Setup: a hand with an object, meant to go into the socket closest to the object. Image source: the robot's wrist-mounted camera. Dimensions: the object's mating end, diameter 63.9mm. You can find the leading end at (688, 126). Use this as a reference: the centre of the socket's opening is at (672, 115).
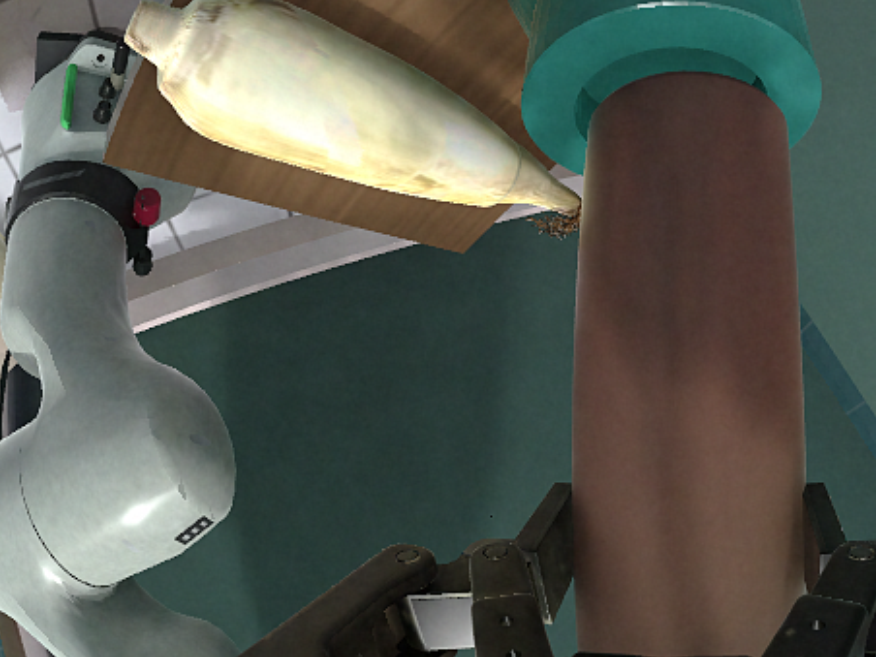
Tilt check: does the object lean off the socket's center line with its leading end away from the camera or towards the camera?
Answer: Towards
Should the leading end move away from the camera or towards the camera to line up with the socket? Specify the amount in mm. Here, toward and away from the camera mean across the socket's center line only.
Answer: Away, 1 mm
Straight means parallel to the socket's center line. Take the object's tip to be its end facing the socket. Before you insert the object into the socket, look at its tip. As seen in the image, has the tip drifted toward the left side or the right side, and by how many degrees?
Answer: The right side, 4 degrees
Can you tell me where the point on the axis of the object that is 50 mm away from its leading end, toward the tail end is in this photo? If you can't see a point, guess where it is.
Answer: (687, 273)
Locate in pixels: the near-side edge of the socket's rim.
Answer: (666, 47)
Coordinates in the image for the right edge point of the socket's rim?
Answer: (769, 109)
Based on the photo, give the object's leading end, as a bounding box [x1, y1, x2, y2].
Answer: [592, 69, 783, 169]
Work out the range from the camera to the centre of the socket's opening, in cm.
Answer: 19.5 cm
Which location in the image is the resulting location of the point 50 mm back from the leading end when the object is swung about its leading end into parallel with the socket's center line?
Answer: (699, 267)
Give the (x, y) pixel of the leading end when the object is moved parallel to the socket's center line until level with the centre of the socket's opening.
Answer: (686, 112)
